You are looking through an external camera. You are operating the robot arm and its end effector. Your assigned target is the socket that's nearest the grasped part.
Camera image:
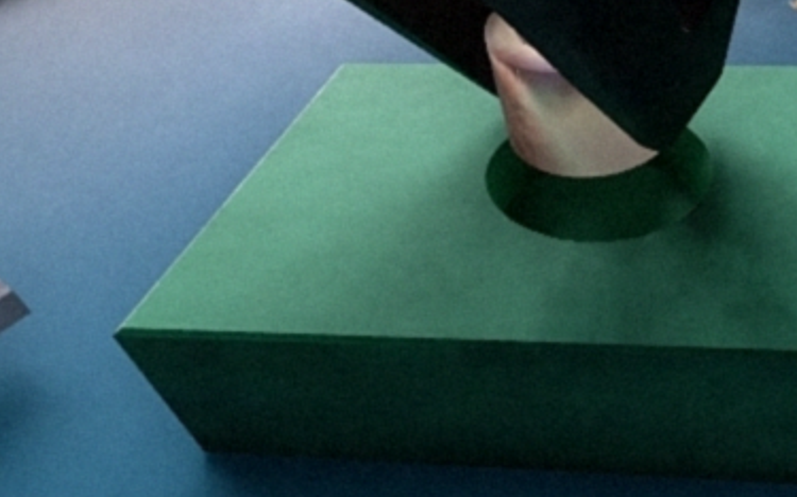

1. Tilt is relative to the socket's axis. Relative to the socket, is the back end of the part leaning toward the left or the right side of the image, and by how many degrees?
Toward the left side, 4 degrees
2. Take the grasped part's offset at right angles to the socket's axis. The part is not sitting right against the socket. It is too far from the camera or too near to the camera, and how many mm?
Too far from the camera, by 8.2 mm.
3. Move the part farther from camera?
No
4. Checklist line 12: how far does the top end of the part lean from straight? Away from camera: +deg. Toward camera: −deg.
-4°
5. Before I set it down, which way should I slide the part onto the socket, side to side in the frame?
Right
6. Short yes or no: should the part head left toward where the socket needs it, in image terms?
No
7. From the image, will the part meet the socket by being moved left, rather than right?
No
